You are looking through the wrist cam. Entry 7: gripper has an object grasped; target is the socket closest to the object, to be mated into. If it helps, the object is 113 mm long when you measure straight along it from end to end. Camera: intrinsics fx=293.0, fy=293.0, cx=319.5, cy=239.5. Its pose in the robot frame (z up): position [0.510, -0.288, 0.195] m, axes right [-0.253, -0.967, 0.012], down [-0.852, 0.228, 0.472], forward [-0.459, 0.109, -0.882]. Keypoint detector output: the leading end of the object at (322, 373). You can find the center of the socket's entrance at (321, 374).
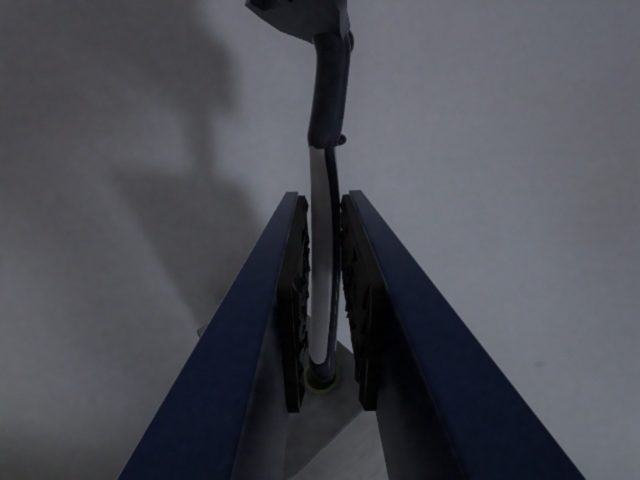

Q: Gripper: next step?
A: Swing the object's back end 15 degrees left, pivoting on its leading end. Move the object 0.7 mm left and 2.9 mm away from the camera. Then guide it straight in.
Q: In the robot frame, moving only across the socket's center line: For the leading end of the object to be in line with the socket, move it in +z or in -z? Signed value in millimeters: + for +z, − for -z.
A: -2.5
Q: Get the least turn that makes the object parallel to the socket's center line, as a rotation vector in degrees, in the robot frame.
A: [0, -4, 15]
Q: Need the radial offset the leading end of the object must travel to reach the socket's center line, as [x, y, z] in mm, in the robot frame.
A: [0.0, 1.6, -2.5]
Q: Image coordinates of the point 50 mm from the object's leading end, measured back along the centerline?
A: (323, 252)
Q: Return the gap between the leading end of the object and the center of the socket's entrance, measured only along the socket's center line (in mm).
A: 3.7 mm
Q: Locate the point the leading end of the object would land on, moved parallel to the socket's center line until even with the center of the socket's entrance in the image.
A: (325, 379)
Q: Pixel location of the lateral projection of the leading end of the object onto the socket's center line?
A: (318, 368)
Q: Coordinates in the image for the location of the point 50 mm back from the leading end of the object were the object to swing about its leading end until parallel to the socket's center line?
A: (279, 262)
